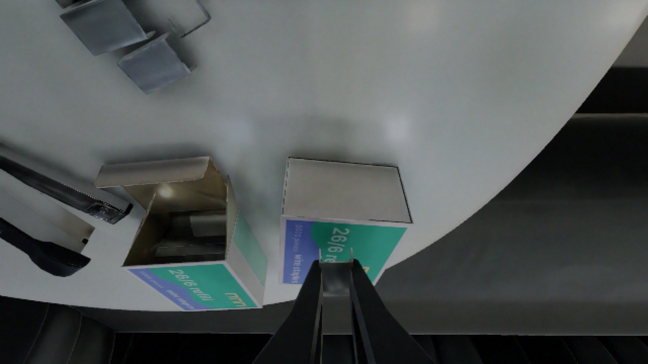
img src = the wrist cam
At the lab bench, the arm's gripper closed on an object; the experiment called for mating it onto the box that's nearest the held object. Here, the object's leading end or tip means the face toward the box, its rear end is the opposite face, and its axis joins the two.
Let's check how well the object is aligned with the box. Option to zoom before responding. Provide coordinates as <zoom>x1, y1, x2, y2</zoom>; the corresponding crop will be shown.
<zoom>210, 80, 490, 360</zoom>
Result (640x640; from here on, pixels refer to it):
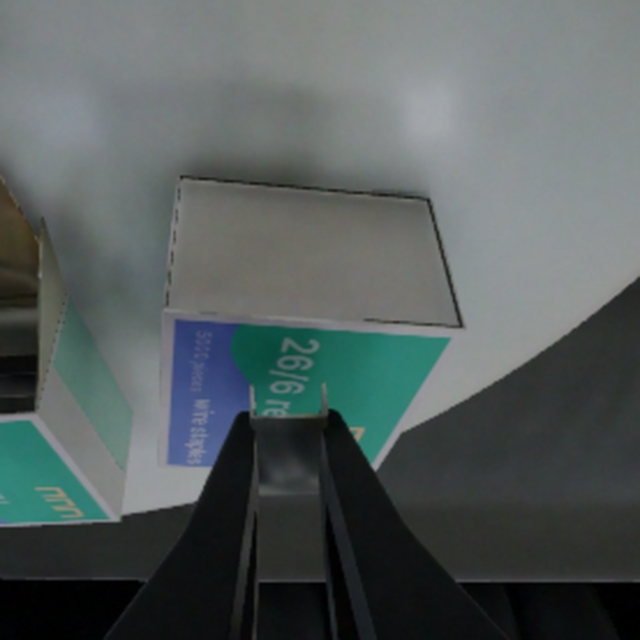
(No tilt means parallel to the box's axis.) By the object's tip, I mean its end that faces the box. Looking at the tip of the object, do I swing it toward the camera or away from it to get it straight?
Toward
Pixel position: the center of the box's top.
x=288, y=410
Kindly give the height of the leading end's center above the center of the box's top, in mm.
11 mm
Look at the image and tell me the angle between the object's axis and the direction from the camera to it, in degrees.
63°
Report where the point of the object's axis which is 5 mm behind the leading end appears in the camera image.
x=288, y=454
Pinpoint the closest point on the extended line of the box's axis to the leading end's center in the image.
x=290, y=460
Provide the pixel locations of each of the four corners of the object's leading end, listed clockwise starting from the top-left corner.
x=249, y=385, x=325, y=383, x=319, y=463, x=256, y=465
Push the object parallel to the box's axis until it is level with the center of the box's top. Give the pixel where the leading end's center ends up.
x=285, y=375
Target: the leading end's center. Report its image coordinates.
x=287, y=427
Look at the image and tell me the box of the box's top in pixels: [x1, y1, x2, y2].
[156, 309, 470, 478]
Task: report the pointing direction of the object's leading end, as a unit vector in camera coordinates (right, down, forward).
[-0.01, -0.72, 0.70]
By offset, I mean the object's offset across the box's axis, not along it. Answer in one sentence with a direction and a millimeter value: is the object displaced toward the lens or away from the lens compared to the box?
It is displaced 14 mm toward the lens.
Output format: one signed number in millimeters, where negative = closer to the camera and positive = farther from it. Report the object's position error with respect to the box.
-14
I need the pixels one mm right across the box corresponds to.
4.8
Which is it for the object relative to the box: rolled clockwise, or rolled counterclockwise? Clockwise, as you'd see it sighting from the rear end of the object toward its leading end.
Counterclockwise
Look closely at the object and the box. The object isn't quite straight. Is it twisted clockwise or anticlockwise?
anticlockwise
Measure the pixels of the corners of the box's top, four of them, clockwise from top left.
x=160, y=309, x=470, y=331, x=373, y=478, x=156, y=468
